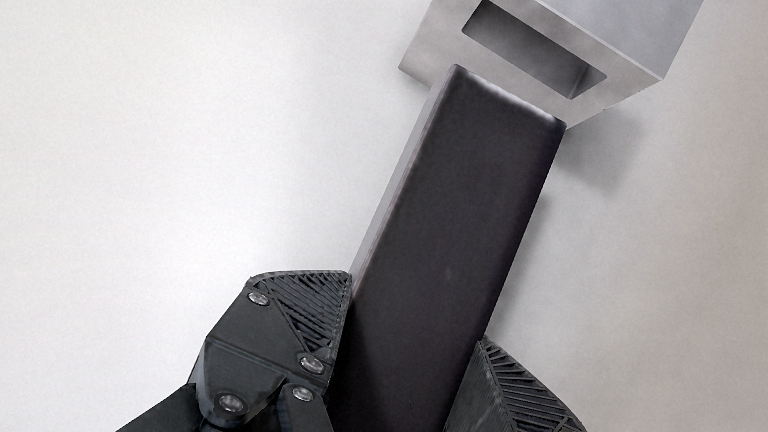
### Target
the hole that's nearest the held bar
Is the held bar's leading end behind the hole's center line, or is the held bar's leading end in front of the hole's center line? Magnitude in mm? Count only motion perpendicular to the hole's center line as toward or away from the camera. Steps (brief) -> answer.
Leading end at [498, 102], hole at [530, 52]
Gap along the axis ≈ 14.3 mm
Pushed straight in, it lands at [518, 66]
Its miss has a component of 17.5 px away from the viewer
Scale that way ≈ 1.58 px/mm
Offset = 17.5 / 1.58 = 11.1 mm
So: Behind, 11.1 mm
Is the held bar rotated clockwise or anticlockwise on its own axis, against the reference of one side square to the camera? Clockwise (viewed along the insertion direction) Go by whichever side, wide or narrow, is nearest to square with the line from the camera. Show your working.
Across its leading end, its midline runs from [442, 72] to [552, 131]
Square to the camera, that would run from [439, 79] to [558, 126]
So it's rolled about 15° clockwise
So: Clockwise
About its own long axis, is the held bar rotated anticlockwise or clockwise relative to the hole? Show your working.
Across its leading end, its midline runs from [442, 72] to [552, 131]
Matched to the hole, that would run from [441, 74] to [553, 130]
So it's rolled about 3° clockwise
So: Clockwise
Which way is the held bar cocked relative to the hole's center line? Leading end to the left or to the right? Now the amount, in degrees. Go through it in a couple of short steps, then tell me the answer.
Leading end at [498, 102]
50 mm back along its center line: [438, 242]
If it were straight, that would be at [424, 235]
The difference has a component of 15.7 px to the right
At about 3.24 px/mm, that's 15.7 / 3.24 = 4.8 mm
Its tail end leans asin(4.8 / 50) = 6° that way, so its leading end points to the left
So: Left, 6°
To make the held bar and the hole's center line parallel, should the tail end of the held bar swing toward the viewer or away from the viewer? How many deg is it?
Away, 1°
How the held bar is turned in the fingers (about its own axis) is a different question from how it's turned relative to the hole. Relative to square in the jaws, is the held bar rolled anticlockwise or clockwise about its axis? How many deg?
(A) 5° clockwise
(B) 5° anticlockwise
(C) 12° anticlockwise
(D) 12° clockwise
A
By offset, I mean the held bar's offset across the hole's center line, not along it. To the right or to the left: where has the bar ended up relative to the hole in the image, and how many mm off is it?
To the left, 1.2 mm
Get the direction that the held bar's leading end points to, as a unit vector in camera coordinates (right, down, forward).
[0.40, -0.90, 0.17]
